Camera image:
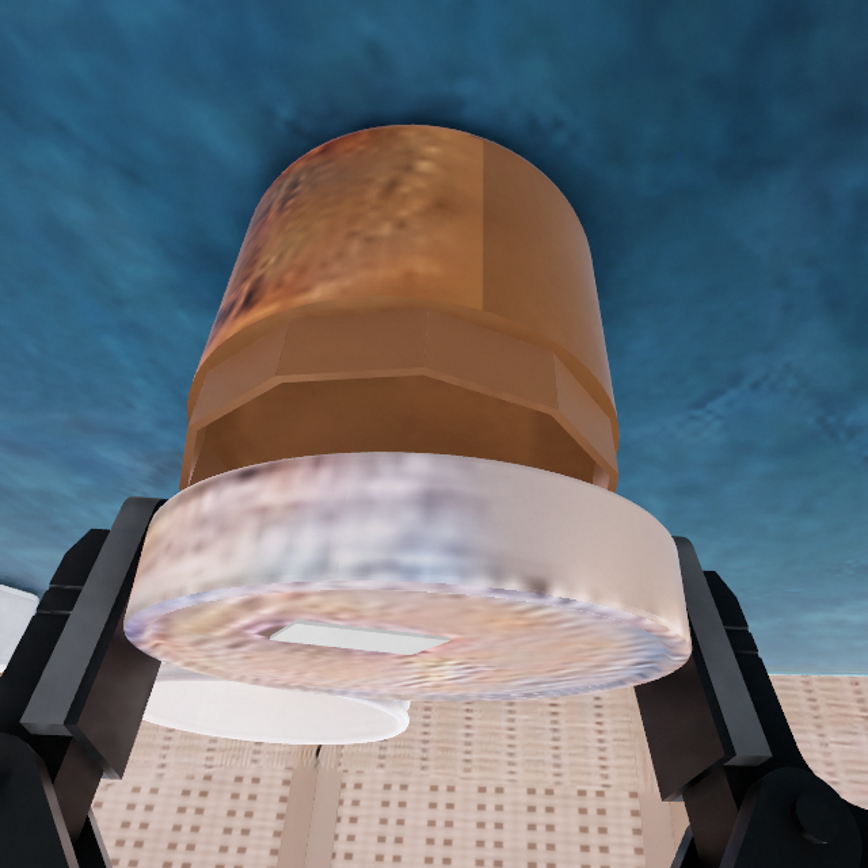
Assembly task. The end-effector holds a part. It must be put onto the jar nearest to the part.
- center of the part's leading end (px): [413, 571]
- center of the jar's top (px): [399, 511]
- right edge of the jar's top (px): [611, 527]
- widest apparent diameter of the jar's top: 436 px
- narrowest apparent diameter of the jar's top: 226 px
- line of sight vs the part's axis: 72°
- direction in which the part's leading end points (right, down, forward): [0.03, -0.86, 0.52]
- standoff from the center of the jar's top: 10.9 mm
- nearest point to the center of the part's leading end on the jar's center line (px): [394, 568]
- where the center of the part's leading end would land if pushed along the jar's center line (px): [417, 514]
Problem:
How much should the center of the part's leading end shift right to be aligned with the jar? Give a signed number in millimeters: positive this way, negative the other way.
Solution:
-3.3
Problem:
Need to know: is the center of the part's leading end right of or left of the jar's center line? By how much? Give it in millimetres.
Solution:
right, 3.3 mm
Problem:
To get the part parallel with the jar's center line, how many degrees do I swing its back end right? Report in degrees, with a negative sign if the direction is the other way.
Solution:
-1
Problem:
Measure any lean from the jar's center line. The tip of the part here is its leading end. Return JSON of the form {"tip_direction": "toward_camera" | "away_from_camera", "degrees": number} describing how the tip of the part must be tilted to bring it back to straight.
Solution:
{"tip_direction": "away_from_camera", "degrees": 5}
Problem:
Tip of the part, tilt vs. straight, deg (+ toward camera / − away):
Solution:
5°
